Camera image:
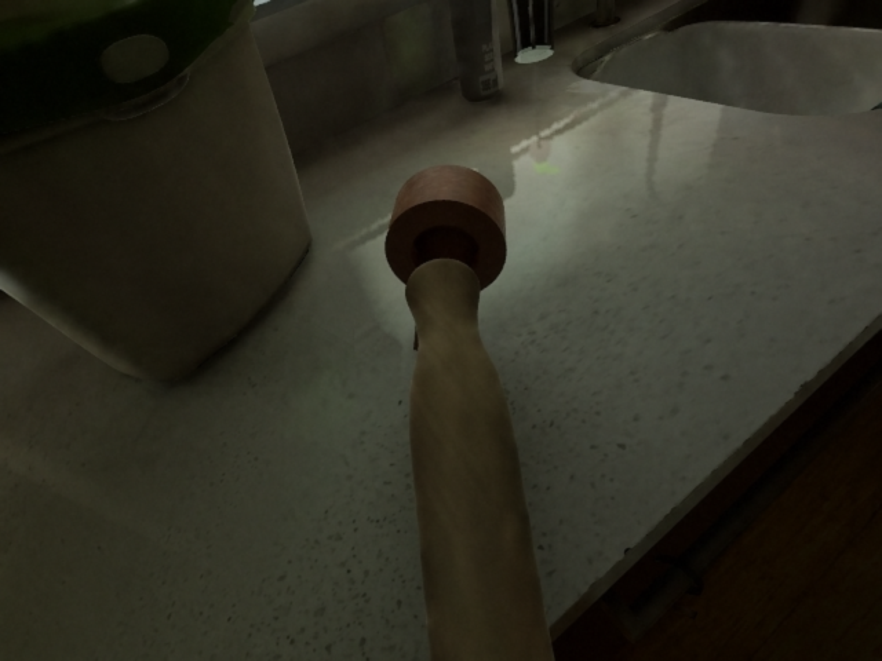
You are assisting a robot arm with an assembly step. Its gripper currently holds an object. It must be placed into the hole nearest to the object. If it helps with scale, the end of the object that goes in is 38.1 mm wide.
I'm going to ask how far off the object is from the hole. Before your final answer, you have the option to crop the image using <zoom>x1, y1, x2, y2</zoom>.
<zoom>150, 70, 590, 510</zoom>
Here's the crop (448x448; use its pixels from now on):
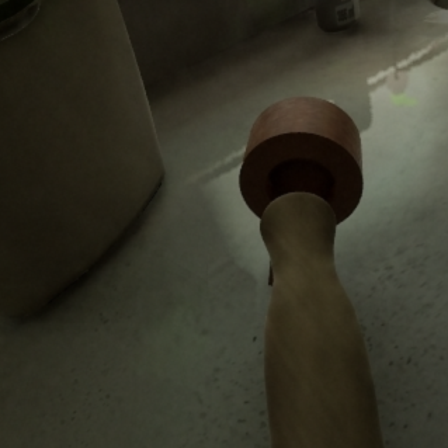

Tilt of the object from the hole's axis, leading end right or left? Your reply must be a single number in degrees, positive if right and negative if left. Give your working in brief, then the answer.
Leading end at [297, 218]
50 mm back along its center line: [306, 292]
If it were straight, that would be at [289, 295]
The difference has a component of 17.2 px right
At about 2.33 px/mm, that's 17.2 / 2.33 = 7.4 mm
Its back end leans asin(7.4 / 50) = 9° that way, so its leading end points left
Final answer: -9

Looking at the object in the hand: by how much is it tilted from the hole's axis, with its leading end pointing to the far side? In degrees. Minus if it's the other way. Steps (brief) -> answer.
Leading end at [297, 218]
50 mm back along its center line: [306, 292]
If it were straight, that would be at [289, 295]
The difference has a component of 3.4 px to the near side
At about 1.47 px/mm, that's 3.4 / 1.47 = 2.3 mm
Its back end leans asin(2.3 / 50) = 3° that way, so its leading end points to the far side
Final answer: 3

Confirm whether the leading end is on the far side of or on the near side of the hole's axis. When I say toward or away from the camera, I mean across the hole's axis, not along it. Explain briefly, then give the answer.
Leading end at [297, 218], hole at [300, 188]
Gap along the axis ≈ 27.6 mm
Pushed straight in, it lands at [300, 184]
Its miss has a component of 3.5 px to the near side
Scale that way ≈ 1.47 px/mm
Offset = 3.5 / 1.47 = 2.4 mm
Final answer: near side
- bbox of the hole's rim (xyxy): [265, 158, 336, 215]
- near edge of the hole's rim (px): [303, 158]
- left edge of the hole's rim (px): [265, 184]
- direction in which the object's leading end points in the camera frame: [-0.08, -0.71, 0.70]
